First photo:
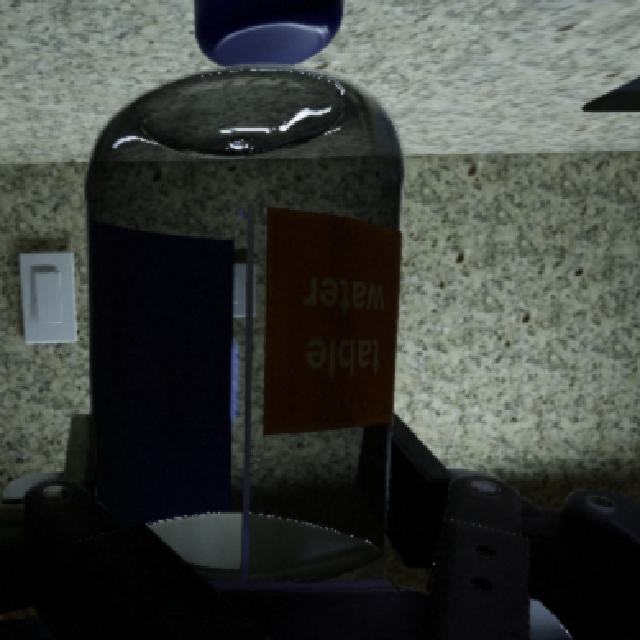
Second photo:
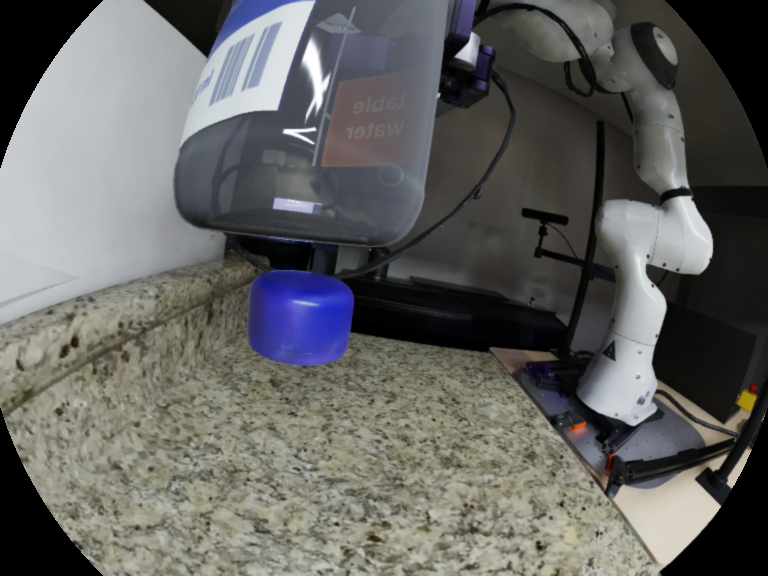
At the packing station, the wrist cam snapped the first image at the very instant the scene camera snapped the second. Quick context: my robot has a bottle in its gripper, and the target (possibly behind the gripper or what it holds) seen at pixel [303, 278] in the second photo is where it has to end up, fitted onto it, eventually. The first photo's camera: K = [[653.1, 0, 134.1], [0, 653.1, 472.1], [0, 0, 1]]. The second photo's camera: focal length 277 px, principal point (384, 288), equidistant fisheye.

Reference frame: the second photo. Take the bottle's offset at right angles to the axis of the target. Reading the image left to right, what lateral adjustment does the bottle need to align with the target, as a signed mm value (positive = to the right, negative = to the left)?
+5.8 mm

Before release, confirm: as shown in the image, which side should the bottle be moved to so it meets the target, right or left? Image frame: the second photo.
Right

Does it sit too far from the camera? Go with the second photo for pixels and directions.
No.

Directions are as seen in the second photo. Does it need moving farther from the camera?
Yes.
